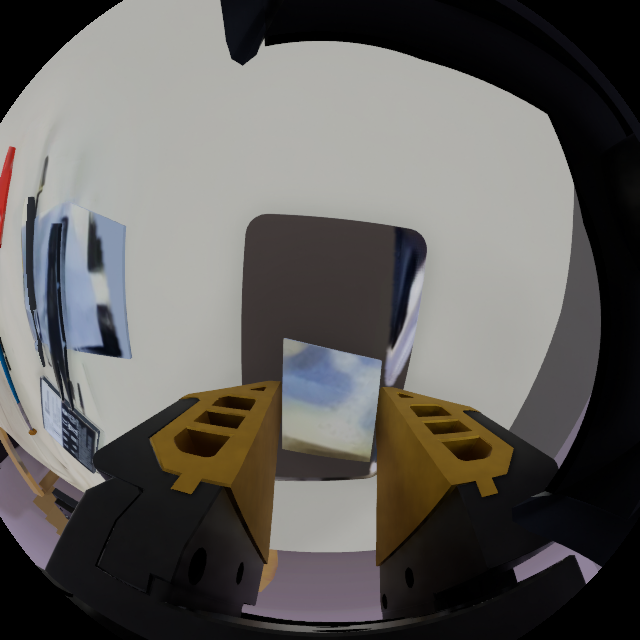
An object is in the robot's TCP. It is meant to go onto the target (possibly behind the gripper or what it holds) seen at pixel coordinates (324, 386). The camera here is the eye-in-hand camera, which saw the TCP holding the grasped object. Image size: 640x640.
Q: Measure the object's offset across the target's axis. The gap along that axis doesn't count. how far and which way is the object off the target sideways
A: 1.0 mm right
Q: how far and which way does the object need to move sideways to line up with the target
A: 1.0 mm left
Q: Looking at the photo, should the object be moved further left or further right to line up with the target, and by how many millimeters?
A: Further left, 1.0 mm
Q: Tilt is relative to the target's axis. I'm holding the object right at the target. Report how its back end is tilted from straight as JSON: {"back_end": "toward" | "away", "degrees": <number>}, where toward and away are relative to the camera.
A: {"back_end": "toward", "degrees": 19}
